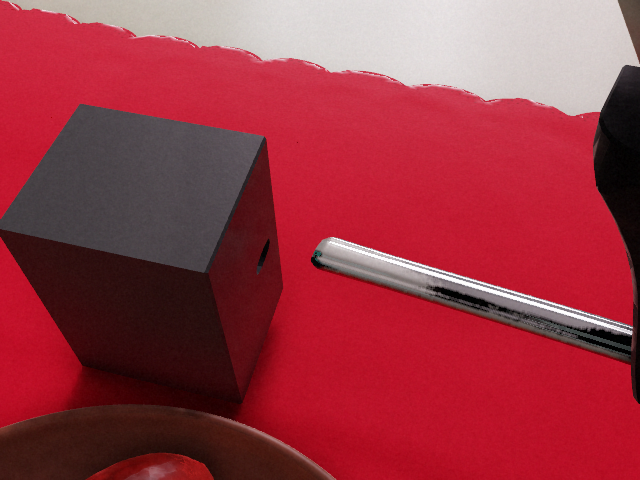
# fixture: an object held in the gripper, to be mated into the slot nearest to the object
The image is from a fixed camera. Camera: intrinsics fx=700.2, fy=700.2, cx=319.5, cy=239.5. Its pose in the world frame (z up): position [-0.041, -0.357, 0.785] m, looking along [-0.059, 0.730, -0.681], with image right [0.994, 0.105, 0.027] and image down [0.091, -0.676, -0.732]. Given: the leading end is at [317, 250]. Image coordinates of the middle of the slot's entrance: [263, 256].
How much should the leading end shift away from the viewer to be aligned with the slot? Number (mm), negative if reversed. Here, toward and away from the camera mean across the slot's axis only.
4.2
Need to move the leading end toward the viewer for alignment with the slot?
No
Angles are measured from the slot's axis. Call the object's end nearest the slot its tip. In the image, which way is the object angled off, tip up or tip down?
Tip up
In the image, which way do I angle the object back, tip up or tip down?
Tip down
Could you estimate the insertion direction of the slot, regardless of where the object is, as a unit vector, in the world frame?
[-0.99, 0.15, 0.00]
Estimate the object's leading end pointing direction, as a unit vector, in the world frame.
[-0.91, 0.40, -0.11]
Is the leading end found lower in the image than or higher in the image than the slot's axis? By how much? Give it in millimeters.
4.5 mm higher
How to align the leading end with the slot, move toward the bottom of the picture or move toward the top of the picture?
Down
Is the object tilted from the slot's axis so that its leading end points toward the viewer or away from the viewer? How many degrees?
15° away
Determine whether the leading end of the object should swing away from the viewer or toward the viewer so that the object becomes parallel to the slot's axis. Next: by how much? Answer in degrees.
15° toward
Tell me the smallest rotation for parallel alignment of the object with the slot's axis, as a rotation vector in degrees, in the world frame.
[1, 7, 15]
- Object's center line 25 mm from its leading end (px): [404, 277]
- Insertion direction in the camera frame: [-0.97, -0.19, 0.17]
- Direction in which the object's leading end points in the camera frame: [-0.87, -0.27, 0.42]
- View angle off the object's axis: 65°
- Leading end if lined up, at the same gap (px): [317, 267]
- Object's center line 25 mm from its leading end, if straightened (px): [411, 269]
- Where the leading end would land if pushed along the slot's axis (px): [262, 239]
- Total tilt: 16°
